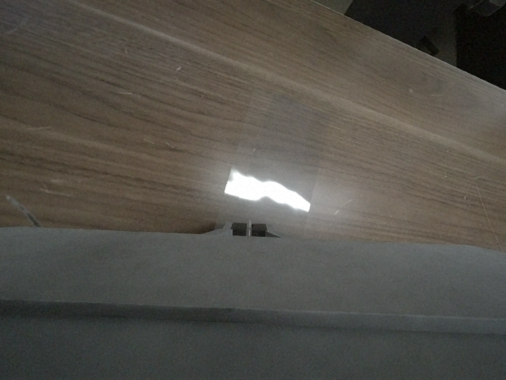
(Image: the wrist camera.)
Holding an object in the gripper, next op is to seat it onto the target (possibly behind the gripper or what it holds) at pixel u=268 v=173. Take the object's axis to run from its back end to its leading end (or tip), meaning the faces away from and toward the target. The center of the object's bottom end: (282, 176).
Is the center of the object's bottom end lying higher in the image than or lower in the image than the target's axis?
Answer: Lower
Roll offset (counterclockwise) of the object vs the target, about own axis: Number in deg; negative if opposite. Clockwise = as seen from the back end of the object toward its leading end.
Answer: -4
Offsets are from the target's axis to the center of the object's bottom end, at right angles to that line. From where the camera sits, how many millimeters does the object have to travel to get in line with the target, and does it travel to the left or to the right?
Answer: 11.9 mm, to the left
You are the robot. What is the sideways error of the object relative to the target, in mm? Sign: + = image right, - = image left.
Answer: +11.9 mm
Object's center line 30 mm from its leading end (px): (300, 165)
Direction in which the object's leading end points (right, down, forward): [-0.21, 0.15, 0.96]
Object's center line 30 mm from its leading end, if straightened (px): (299, 166)
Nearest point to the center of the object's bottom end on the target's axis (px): (269, 172)
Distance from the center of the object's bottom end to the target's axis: 12.1 mm
